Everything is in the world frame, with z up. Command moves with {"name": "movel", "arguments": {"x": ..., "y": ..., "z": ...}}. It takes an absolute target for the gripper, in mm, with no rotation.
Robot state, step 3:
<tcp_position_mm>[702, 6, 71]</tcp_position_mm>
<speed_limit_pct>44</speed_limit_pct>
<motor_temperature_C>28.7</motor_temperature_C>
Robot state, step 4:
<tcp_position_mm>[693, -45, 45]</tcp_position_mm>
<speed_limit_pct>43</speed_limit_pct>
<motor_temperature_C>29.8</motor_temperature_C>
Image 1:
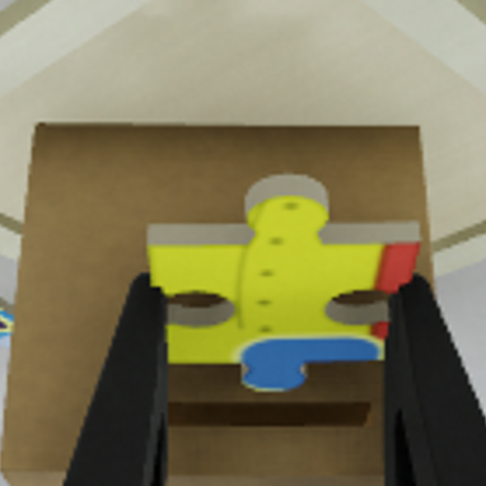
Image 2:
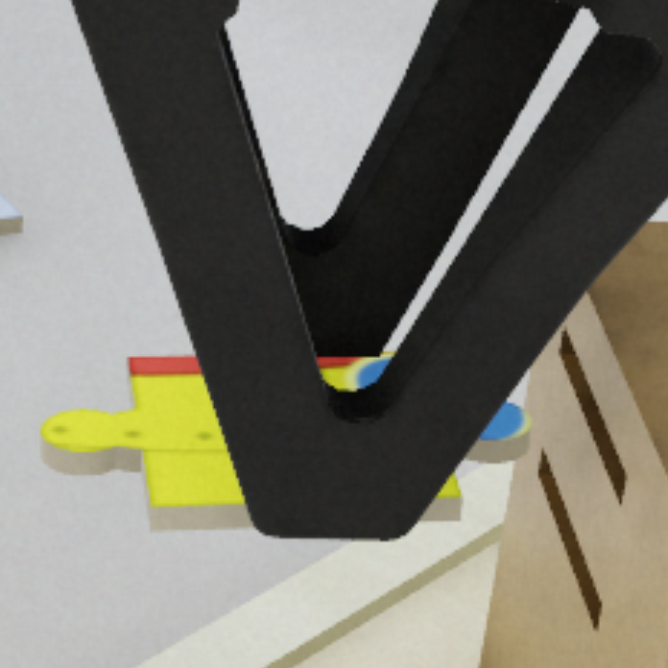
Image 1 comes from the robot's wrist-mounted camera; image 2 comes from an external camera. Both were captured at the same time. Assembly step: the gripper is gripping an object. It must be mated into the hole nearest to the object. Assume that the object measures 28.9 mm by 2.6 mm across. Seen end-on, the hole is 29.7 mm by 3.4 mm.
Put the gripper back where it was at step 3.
{"name": "movel", "arguments": {"x": 702, "y": 6, "z": 71}}
